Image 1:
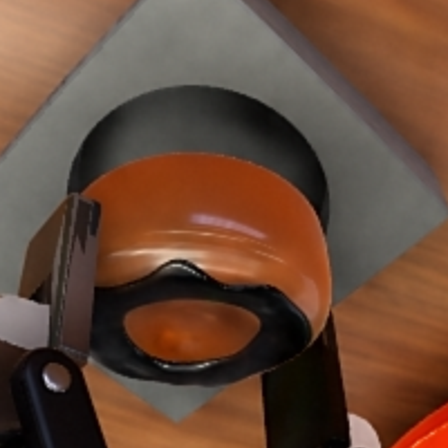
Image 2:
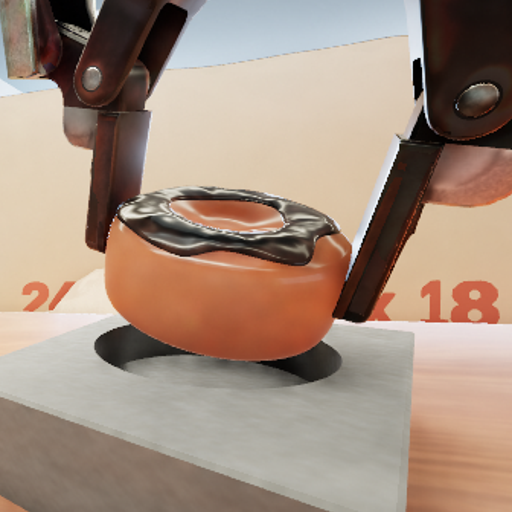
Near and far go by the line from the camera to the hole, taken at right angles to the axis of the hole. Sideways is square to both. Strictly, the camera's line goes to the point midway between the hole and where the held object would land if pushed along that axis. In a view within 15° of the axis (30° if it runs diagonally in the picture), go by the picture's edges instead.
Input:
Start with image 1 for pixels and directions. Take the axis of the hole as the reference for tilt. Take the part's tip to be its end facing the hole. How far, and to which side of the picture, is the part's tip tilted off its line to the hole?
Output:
6° to the left
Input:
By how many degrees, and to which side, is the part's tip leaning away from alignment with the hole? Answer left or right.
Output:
6 degrees, left
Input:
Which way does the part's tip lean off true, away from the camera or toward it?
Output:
Toward
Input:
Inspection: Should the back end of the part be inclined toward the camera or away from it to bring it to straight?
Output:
The back end should be inclined 19° toward the camera.
